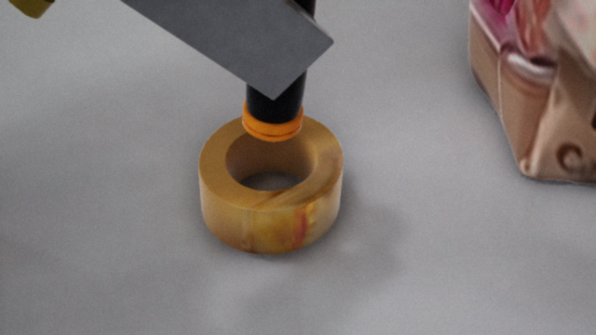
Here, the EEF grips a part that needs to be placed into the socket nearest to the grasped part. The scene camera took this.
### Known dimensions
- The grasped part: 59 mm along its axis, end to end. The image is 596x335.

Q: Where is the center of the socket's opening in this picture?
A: (271, 157)
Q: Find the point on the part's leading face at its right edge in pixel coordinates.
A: (301, 124)
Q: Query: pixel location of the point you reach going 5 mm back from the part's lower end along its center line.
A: (273, 109)
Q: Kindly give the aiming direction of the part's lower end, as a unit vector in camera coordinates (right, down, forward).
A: [-0.10, 0.71, 0.70]
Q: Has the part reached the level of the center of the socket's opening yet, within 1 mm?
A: no
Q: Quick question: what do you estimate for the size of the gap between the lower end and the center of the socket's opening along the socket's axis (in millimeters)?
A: 14.1 mm
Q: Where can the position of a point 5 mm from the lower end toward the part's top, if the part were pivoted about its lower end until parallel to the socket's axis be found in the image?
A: (271, 109)
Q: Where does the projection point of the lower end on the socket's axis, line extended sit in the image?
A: (270, 124)
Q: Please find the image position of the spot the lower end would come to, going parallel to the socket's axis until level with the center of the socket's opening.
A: (272, 156)
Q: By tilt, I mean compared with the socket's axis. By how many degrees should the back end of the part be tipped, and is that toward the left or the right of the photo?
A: 4.5°, toward the left.
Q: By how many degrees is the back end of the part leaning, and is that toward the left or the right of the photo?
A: 4.5°, toward the right.
